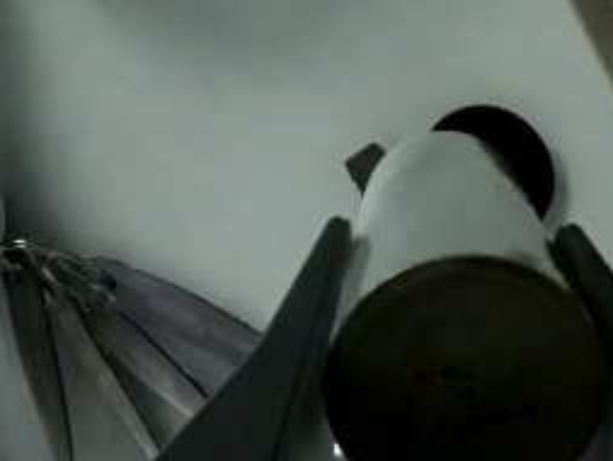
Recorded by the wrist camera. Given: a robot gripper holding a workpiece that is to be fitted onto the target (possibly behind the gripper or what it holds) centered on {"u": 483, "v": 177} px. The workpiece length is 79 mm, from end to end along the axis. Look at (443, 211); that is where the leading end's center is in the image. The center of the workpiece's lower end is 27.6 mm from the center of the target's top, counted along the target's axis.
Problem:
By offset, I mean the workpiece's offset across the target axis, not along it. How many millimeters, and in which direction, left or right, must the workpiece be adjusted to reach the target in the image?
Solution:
2.0 mm, left
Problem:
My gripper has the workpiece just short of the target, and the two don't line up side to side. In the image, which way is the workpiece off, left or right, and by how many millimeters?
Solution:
Right, 2.0 mm
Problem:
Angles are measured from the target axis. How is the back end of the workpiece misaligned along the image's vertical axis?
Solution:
Tilted up
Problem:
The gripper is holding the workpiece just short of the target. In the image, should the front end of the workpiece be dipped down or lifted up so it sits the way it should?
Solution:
up
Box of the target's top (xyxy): [419, 106, 552, 246]
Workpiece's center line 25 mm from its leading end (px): (448, 248)
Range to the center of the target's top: 19.8 cm
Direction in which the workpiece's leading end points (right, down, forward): [-0.03, -0.28, 0.96]
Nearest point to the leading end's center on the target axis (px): (434, 211)
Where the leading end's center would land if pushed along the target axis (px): (492, 176)
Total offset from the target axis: 2.0 mm
